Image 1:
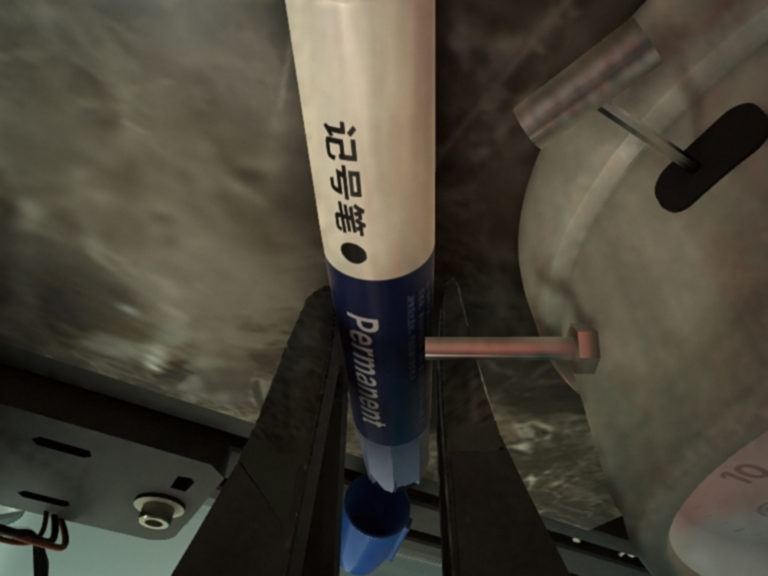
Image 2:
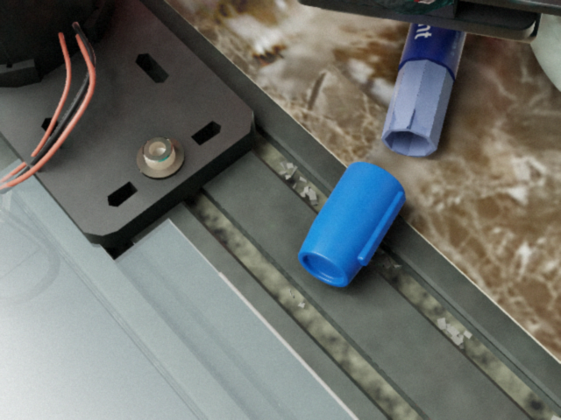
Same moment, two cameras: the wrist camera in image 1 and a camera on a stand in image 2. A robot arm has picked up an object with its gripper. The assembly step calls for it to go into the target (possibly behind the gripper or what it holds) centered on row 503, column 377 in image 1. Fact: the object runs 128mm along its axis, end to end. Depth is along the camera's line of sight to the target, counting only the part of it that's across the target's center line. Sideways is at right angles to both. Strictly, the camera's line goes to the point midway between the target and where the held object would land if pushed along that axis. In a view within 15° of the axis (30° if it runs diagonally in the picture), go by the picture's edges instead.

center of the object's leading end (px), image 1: (396, 461)
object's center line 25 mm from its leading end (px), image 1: (392, 415)
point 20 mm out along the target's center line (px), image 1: (391, 471)
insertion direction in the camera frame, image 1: [-0.20, 0.72, 0.67]
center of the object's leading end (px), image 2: (408, 143)
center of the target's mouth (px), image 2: (376, 183)
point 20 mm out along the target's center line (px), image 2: (405, 136)
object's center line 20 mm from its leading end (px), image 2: (421, 94)
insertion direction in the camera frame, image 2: [-0.51, 0.76, -0.40]
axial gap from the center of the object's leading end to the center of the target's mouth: 20 mm
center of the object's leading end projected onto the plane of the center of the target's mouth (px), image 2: (380, 189)
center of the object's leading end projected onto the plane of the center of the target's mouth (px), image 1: (382, 494)
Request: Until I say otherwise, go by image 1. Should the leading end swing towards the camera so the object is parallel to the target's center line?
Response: yes
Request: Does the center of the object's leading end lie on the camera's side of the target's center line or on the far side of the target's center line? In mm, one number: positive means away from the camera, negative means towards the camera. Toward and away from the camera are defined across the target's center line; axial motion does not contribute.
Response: 3
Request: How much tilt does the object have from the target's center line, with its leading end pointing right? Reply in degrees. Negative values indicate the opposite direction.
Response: 12.0
